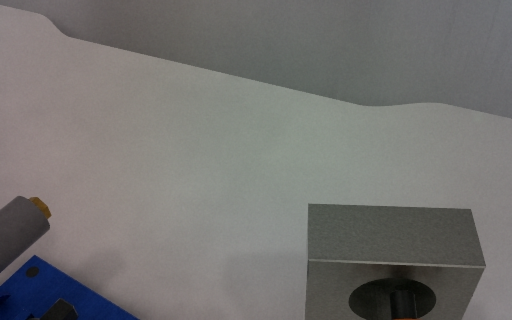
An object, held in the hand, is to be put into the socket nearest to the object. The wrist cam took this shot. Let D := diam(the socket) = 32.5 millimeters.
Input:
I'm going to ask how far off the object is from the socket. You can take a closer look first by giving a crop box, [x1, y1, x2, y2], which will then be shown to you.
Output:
[290, 100, 510, 320]
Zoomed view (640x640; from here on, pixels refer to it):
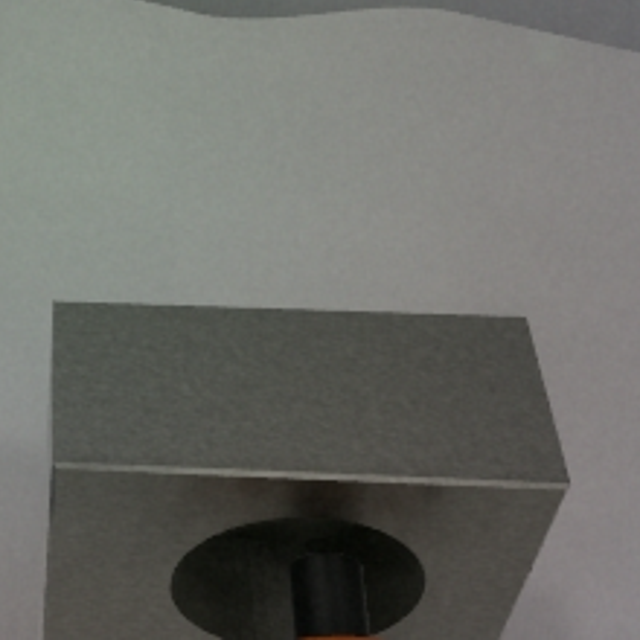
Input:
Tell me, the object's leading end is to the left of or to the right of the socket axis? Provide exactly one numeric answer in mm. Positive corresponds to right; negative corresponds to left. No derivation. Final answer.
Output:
3.9
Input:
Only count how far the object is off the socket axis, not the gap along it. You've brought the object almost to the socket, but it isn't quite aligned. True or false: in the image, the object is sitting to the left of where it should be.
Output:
False
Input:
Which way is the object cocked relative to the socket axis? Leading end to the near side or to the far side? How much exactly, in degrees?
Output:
Near side, 12°
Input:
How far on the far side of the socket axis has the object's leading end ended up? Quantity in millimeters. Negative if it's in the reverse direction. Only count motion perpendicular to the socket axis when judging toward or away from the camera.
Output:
-7.7
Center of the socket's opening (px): (296, 587)
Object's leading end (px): (324, 563)
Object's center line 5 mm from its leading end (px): (328, 602)
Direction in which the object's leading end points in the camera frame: [0.05, -0.83, 0.55]
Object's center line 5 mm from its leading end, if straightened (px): (329, 598)
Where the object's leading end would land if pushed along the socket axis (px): (323, 553)
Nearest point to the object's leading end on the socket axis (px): (297, 597)
